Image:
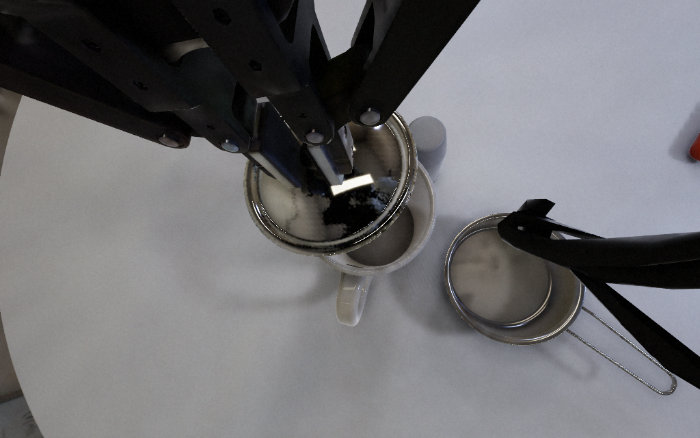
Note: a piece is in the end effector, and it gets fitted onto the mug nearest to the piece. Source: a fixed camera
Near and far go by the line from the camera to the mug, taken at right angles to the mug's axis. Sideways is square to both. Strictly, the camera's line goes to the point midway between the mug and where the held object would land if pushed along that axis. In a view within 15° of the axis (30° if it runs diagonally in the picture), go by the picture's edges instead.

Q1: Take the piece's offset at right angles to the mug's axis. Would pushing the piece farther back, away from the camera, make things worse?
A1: Yes
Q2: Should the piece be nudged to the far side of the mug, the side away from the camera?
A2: No
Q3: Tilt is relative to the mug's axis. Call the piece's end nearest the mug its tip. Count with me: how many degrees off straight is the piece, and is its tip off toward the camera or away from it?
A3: 6 degrees, toward the camera.
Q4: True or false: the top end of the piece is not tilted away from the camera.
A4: False
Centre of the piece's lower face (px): (326, 168)
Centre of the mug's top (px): (364, 204)
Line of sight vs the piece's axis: 32°
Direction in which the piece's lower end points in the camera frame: [0.22, 0.25, 0.94]
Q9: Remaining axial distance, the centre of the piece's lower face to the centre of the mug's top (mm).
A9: Unclear when looking along the axis: about 9 to 25 mm. A look from the side would help.
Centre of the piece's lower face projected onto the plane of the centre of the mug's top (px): (332, 177)
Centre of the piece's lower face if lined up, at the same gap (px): (362, 198)
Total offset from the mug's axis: 26.8 mm
